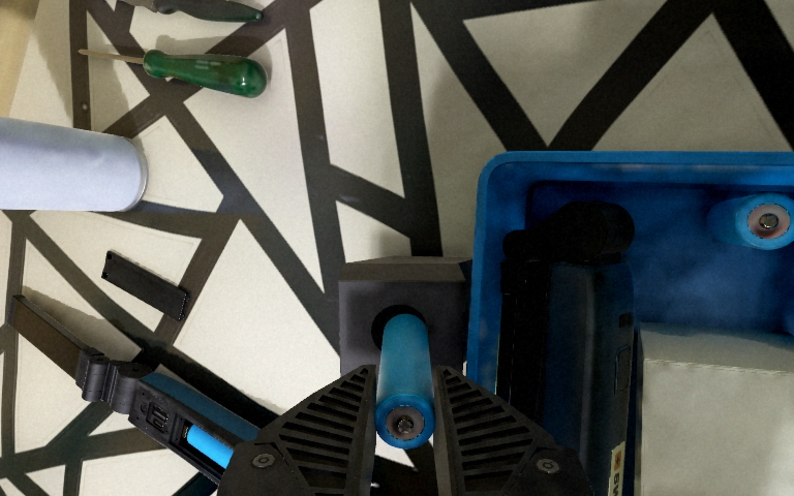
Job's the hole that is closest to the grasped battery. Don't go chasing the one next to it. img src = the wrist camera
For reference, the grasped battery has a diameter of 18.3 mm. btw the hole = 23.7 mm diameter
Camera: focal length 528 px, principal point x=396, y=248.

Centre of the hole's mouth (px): x=399, y=331
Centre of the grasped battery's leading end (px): x=405, y=333
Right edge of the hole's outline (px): x=427, y=330
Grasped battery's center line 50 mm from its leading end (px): x=405, y=394
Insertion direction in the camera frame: [0.00, -0.23, 0.97]
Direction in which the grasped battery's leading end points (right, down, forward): [0.02, -0.24, 0.97]
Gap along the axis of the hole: 1.3 mm
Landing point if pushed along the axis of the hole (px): x=405, y=332
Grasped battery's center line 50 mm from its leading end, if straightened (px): x=407, y=393
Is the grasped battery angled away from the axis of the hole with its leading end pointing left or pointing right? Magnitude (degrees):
Right, 1°
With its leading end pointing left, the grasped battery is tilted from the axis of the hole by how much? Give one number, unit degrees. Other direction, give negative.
-1
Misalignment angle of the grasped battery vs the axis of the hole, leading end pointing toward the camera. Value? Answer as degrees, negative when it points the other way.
0
